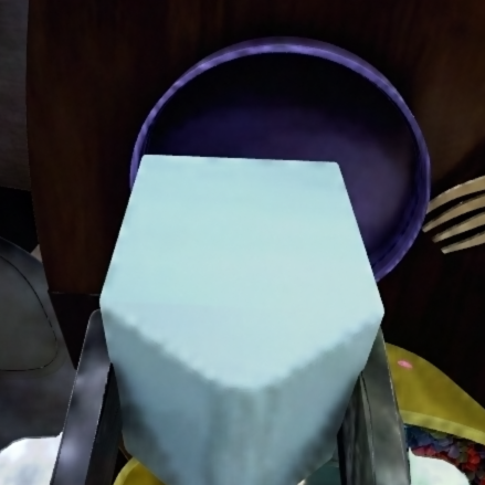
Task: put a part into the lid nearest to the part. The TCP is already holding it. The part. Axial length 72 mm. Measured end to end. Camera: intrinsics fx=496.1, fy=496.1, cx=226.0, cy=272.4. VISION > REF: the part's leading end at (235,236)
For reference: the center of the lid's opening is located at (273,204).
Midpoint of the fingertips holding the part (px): (235,323)
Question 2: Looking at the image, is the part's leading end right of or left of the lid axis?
Left
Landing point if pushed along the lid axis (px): (242,203)
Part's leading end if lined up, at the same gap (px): (269,236)
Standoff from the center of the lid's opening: 19 mm
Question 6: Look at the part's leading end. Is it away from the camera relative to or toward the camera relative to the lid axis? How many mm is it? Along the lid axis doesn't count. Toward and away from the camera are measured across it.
Away, 2 mm
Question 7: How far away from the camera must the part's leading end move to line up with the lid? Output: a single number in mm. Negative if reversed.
-2
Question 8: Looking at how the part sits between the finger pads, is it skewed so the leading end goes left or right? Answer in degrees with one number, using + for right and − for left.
-1
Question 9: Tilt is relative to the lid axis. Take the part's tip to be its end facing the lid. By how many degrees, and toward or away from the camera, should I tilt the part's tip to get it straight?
3 degrees, away from the camera.
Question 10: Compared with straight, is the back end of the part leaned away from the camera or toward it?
Away from the camera
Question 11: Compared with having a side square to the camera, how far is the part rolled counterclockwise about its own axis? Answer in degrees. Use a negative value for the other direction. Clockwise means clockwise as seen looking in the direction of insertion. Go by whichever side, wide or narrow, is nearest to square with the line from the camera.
-2
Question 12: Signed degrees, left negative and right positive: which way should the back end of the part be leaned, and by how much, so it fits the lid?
-7°
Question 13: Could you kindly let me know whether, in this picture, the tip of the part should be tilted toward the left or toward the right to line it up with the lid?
The tip should be tilted toward the right.
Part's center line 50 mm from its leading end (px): (232,375)
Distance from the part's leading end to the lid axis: 10 mm
